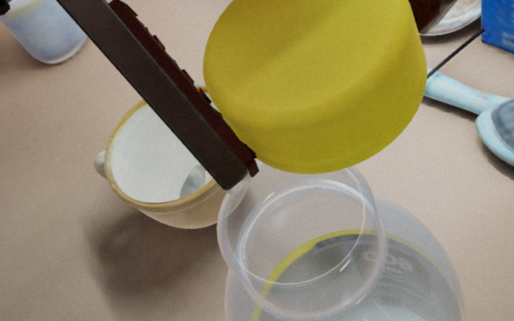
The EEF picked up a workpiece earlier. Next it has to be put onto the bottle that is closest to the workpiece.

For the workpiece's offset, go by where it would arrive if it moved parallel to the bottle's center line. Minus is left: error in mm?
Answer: 17 mm
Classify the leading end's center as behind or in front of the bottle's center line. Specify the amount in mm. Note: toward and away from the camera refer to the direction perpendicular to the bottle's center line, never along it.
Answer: 9 mm behind
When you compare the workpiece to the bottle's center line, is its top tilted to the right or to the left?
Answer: left
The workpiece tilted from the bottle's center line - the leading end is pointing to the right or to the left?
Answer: right
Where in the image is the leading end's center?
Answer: (324, 86)
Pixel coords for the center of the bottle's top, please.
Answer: (293, 216)
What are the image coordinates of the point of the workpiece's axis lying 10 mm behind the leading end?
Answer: (309, 55)
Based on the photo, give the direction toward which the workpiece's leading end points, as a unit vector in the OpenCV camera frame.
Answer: [0.37, 0.51, 0.78]
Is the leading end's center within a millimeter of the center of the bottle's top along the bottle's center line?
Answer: no
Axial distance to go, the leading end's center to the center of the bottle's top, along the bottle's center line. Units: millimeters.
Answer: 27 mm
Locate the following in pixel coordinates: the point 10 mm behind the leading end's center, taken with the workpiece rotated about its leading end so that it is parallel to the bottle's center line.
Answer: (313, 53)
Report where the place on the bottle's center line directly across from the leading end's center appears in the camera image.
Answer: (259, 153)
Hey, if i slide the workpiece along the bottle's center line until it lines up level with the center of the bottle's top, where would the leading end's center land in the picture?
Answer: (347, 157)
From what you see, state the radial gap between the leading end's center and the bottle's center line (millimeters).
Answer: 19
